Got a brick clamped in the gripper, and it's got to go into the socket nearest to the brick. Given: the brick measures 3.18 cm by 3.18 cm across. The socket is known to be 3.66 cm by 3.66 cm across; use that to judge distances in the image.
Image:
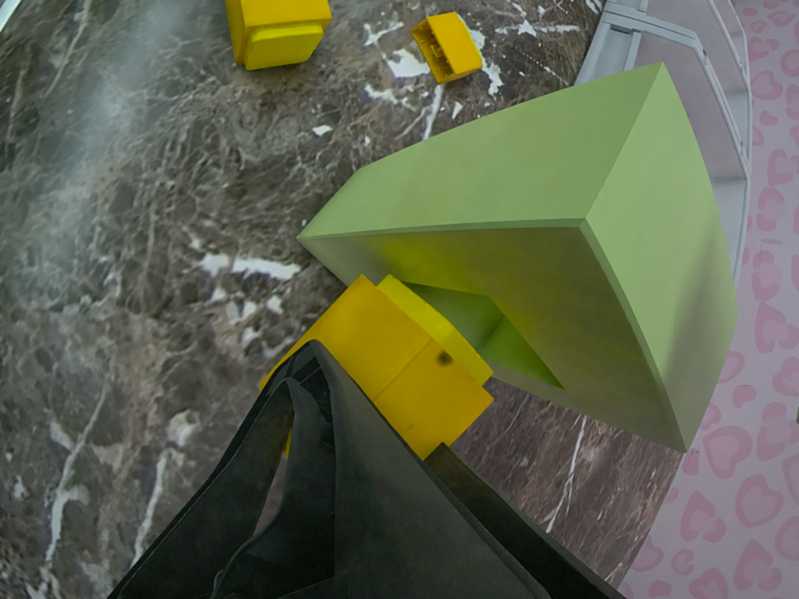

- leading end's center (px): (441, 322)
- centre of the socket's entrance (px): (480, 333)
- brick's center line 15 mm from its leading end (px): (398, 368)
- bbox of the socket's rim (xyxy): [398, 280, 566, 390]
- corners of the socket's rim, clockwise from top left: (398, 280), (488, 296), (566, 390), (475, 356)
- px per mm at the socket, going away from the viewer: 1.1
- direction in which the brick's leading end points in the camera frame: [0.69, -0.72, 0.04]
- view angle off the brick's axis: 86.0°
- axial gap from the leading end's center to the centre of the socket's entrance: 4.3 mm
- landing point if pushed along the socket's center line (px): (452, 308)
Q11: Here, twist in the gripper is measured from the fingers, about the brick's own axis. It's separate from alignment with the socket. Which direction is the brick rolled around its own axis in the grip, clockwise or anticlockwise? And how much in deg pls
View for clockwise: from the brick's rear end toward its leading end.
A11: 12.7° clockwise
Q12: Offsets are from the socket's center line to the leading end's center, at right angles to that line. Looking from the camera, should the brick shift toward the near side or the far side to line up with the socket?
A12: Far side
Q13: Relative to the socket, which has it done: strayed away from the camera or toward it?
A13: toward
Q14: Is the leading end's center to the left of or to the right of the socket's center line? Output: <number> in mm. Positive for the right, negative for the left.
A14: -9.2
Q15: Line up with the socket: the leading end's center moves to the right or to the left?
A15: right
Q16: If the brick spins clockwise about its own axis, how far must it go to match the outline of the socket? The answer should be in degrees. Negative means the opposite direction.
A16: -13.7
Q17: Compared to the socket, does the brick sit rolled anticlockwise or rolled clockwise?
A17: clockwise
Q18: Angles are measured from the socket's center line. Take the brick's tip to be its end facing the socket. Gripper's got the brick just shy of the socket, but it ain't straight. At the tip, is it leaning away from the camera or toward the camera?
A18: Toward
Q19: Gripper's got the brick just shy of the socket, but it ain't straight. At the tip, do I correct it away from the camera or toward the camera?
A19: Away
